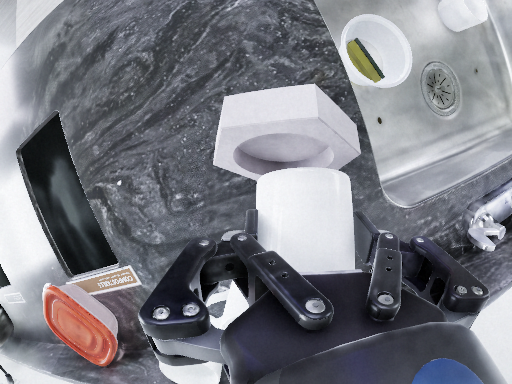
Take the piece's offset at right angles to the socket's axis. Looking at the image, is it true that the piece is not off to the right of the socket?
No
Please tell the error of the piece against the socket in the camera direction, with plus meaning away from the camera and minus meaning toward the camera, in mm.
+11.9 mm
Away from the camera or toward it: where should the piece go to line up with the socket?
Toward it
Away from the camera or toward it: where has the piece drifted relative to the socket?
Away from it
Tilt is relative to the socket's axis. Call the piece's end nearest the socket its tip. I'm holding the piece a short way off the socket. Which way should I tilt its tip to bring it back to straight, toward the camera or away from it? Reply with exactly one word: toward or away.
away
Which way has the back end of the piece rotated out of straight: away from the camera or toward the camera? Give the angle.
Away from the camera, 6°
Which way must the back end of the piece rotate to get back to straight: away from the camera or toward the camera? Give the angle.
Toward the camera, 6°
